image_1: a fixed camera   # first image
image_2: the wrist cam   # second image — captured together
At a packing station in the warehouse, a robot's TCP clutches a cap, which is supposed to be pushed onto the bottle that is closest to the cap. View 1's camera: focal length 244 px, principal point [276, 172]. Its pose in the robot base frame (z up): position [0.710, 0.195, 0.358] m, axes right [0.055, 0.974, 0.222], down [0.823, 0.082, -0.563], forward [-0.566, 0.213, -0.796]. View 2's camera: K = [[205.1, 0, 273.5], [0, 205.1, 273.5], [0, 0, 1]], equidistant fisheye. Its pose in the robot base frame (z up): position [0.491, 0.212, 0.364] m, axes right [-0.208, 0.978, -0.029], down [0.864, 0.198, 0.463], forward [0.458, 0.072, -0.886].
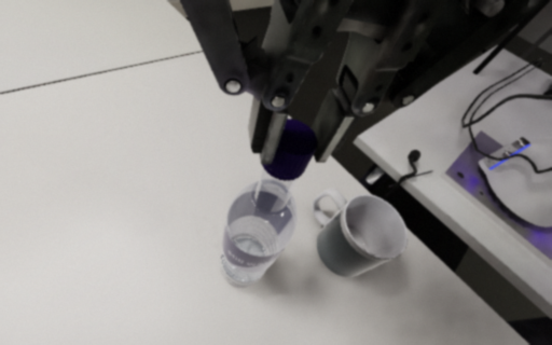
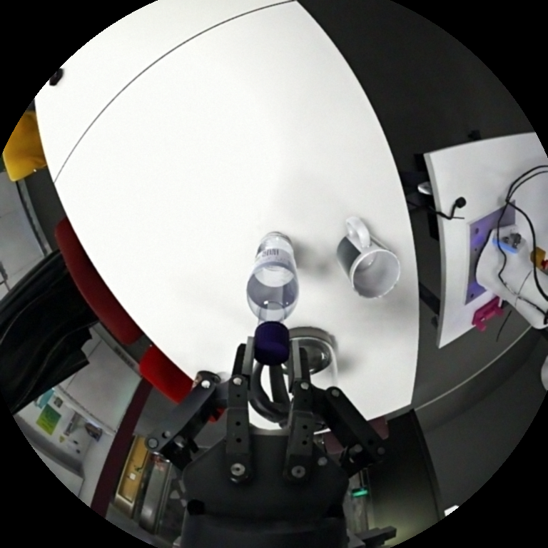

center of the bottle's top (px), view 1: [271, 195]
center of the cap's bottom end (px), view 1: [283, 162]
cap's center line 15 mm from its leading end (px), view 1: [289, 147]
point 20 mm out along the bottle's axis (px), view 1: [277, 181]
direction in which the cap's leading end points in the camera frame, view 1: [-0.23, 0.58, 0.79]
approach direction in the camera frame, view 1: [-0.22, 0.56, 0.80]
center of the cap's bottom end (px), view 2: [272, 333]
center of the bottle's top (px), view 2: [271, 313]
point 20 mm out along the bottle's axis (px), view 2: [270, 327]
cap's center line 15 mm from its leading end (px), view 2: [271, 346]
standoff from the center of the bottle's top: 34.4 mm
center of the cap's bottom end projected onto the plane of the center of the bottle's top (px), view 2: [273, 309]
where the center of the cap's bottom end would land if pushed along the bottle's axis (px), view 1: [271, 189]
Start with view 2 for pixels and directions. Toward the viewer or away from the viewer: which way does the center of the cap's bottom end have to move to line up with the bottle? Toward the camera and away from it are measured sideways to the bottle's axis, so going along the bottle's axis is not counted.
away
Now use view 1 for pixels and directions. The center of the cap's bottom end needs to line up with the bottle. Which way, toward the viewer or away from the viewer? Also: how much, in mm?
5.5 mm toward
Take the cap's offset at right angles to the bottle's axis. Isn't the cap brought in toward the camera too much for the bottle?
No
